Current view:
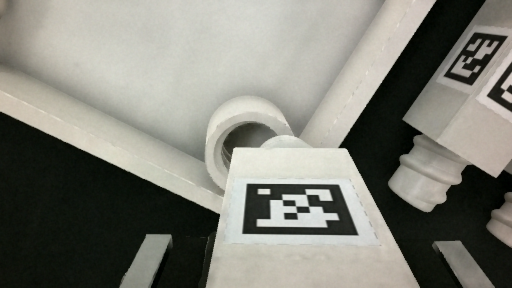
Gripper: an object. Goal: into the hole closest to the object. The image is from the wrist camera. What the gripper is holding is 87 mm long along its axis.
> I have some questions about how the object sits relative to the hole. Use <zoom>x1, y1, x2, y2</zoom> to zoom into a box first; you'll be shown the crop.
<zoom>110, 8, 390, 288</zoom>
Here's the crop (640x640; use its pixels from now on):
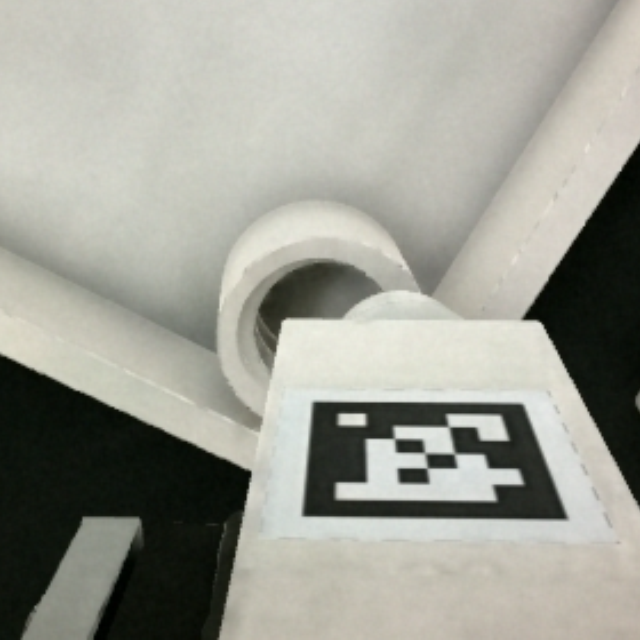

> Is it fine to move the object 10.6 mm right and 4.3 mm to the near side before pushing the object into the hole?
Not yet. That move goes the wrong way. Tilt the object's tail end 6° right, pivoting on its leading end. Shift the object 10.6 mm left and 4.3 mm to the near side. Then push it straight in.

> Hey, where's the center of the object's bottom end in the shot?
(398, 352)

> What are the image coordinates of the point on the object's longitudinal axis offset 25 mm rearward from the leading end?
(407, 432)

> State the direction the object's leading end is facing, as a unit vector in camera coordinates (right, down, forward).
[0.02, -0.34, 0.94]

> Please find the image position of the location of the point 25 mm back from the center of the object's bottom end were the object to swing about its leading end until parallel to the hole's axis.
(427, 429)
